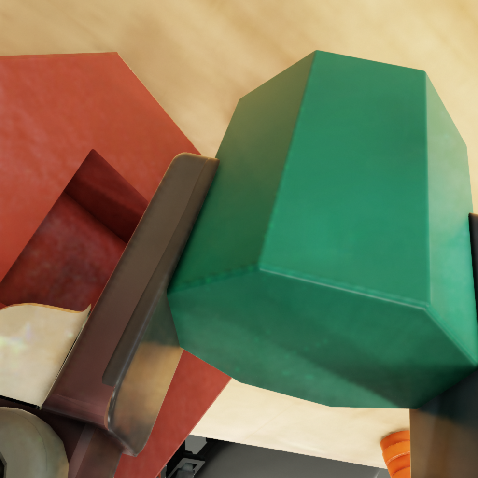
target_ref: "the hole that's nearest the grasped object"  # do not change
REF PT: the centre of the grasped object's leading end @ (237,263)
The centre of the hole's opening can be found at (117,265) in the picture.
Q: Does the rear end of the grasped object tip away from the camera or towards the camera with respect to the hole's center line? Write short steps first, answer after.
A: If it were straight, the grasped object would be seen about 54° from end-on
It's seen about 48° from end-on
Its rear end leans 54 - 48 = 6° towards the camera, so its leading end points away from the camera
Final answer: Towards
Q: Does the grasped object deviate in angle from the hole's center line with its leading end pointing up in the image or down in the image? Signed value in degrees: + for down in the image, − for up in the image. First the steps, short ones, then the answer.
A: Leading end at (237,263)
30 mm back along its center line: (396,219)
If it were straight, that would be at (408,238)
The difference has a component of 21.5 px up in the image
At about 7.29 px/mm, that's 21.5 / 7.29 = 2.9 mm
Its rear end leans asin(2.9 / 30) = 6° that way, so its leading end points down in the image
Final answer: 6
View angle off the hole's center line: 38°
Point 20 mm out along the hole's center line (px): (181,254)
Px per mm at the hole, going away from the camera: 3.6
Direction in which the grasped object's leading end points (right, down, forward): [-0.73, 0.24, 0.64]
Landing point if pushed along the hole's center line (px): (118,281)
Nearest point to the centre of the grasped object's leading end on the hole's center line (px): (235,244)
